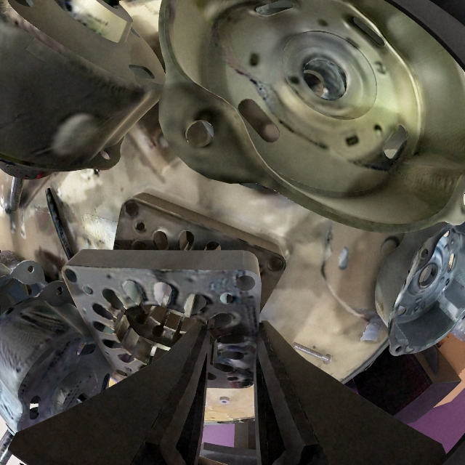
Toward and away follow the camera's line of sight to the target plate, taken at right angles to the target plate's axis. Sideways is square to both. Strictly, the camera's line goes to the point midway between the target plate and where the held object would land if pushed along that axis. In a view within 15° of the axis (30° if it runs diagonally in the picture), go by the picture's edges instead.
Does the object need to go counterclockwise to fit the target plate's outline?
No

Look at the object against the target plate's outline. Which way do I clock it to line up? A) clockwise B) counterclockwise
A

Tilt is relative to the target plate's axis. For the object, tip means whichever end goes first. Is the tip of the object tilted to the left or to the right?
The tip is tilted to the left.

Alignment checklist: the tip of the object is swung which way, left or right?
left

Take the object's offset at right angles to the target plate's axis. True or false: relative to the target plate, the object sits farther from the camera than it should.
True

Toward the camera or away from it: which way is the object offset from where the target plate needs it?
Away

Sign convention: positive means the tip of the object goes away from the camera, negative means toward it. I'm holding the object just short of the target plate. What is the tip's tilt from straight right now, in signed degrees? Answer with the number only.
-4.9

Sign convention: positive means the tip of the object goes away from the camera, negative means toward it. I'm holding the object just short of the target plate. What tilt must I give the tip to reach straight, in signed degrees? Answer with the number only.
4.9

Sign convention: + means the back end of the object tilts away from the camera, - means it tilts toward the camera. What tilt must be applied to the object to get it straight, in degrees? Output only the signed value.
-4.9
